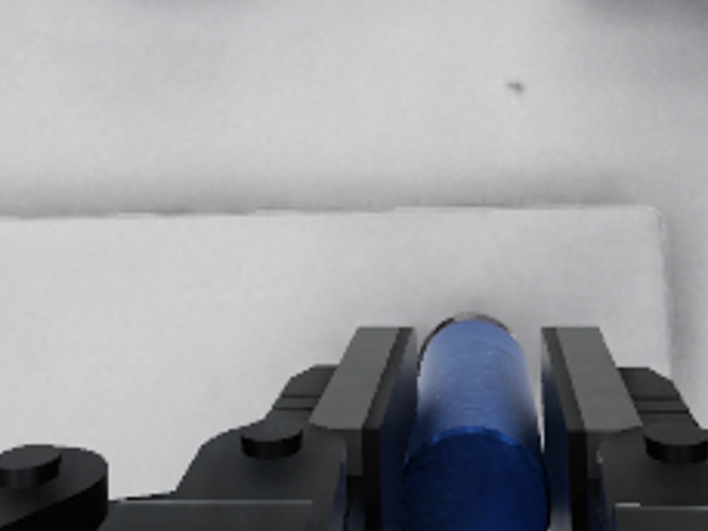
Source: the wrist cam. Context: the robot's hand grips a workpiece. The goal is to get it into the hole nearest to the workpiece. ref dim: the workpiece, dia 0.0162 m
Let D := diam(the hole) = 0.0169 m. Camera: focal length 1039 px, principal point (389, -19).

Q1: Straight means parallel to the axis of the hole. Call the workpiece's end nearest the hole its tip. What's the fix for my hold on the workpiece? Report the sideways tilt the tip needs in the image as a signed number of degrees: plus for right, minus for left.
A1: -8°

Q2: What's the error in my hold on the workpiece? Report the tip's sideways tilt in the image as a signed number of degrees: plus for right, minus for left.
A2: 8°

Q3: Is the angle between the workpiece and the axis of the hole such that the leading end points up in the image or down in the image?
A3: Up

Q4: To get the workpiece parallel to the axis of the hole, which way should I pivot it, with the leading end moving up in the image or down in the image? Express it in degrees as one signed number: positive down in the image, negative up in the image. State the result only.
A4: +5

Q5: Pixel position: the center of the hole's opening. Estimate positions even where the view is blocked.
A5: (471, 371)

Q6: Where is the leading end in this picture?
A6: (475, 371)

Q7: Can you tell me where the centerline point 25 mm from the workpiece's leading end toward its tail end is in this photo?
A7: (473, 424)

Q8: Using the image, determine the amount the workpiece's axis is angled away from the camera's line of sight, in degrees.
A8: 15

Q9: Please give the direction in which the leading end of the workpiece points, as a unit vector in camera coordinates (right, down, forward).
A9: [0.09, 0.10, 0.99]

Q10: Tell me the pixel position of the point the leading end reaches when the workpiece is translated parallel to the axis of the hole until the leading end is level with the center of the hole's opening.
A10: (471, 367)
